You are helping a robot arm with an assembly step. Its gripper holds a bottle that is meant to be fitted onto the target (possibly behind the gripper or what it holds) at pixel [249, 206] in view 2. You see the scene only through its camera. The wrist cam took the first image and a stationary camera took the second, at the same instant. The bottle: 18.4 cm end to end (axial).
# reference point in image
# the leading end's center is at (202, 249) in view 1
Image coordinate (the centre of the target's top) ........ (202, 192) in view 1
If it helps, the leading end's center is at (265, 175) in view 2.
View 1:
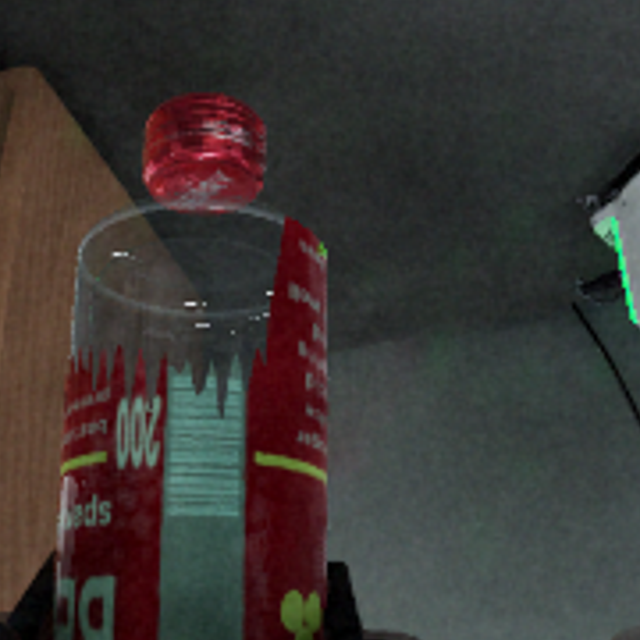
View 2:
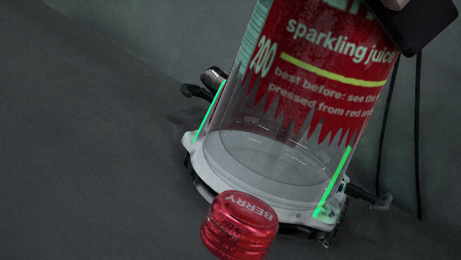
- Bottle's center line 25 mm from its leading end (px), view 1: (197, 355)
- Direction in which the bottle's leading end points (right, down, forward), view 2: [-0.33, 0.87, 0.38]
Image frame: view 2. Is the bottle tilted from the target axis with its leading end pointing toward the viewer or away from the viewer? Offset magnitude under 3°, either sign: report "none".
none
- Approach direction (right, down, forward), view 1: [0.02, -0.97, 0.23]
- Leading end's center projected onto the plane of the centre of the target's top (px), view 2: (250, 206)
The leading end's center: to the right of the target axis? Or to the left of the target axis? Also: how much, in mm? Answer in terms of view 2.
0 mm
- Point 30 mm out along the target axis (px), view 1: (197, 315)
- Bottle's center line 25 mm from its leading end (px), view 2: (289, 117)
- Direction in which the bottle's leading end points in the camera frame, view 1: [0.02, -0.96, 0.29]
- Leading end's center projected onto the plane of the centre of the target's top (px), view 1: (204, 193)
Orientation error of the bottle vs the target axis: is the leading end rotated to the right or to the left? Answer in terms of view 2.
Right
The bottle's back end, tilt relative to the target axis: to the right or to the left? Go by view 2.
Left
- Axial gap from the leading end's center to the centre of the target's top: 14 mm
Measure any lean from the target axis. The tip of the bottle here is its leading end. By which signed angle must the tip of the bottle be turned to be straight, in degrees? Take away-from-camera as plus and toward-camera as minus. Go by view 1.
-3.3°
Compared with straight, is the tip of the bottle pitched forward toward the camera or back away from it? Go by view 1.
The tip is pitched back away from the camera.
